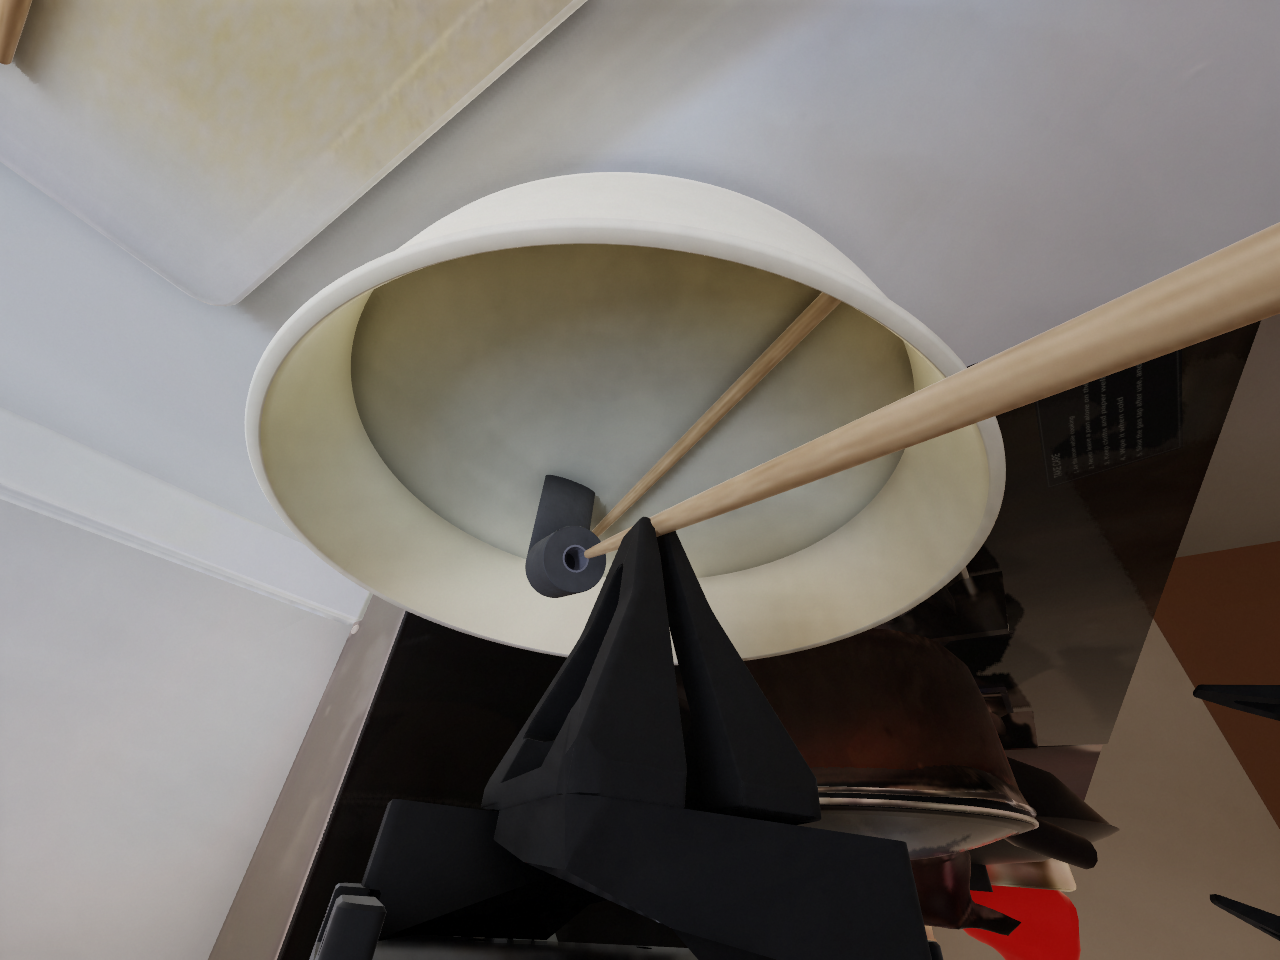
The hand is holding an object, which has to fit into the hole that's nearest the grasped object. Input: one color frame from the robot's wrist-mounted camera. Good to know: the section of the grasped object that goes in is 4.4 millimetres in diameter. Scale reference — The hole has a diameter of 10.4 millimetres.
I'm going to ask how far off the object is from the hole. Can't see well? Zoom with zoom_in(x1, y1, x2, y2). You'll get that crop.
zoom_in(530, 510, 630, 610)
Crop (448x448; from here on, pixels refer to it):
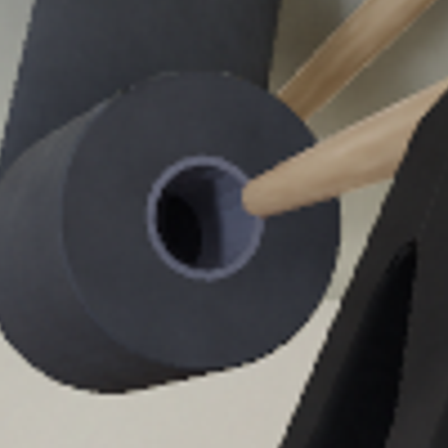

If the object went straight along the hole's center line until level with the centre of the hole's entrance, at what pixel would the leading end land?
[208, 218]

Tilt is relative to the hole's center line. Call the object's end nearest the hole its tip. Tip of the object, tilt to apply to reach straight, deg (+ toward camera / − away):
4°

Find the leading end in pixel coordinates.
[256, 199]

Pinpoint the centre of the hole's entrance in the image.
[205, 217]

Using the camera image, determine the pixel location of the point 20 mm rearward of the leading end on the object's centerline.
[327, 169]

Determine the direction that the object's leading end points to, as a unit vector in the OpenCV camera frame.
[-0.40, 0.26, 0.88]

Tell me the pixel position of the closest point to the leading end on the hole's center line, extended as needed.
[252, 198]

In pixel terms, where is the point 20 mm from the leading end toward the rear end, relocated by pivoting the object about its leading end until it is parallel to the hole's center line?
[343, 164]
